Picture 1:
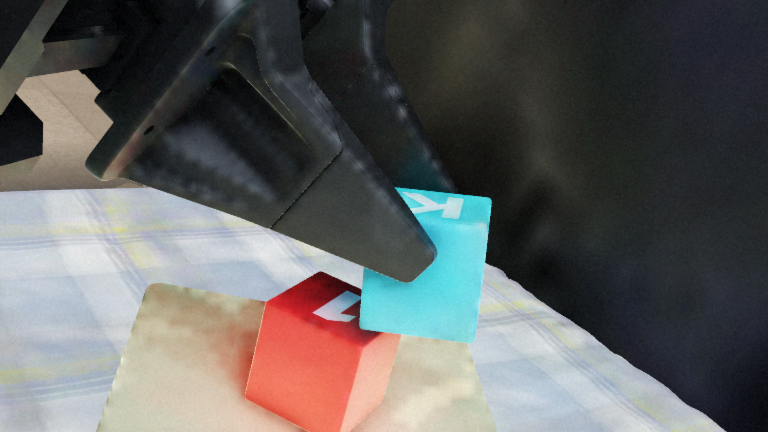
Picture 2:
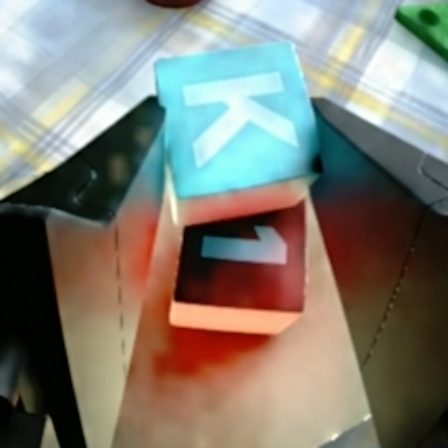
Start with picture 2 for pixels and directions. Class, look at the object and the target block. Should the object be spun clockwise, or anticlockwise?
clockwise

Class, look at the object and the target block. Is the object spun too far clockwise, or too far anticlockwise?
anticlockwise

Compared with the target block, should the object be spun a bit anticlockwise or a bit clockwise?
clockwise

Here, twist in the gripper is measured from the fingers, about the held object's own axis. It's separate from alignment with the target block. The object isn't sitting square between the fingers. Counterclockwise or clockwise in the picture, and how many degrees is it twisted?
Counterclockwise, 10°

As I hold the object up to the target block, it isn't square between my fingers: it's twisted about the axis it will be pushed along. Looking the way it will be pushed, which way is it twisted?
Counterclockwise

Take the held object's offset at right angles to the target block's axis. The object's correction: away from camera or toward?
Toward the camera.

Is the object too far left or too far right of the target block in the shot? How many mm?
Left, 10.4 mm

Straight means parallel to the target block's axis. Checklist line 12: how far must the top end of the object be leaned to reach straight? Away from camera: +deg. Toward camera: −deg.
11°

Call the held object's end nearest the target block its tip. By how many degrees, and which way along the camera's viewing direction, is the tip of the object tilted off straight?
11° away from the camera

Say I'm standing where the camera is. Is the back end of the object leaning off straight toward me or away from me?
Toward
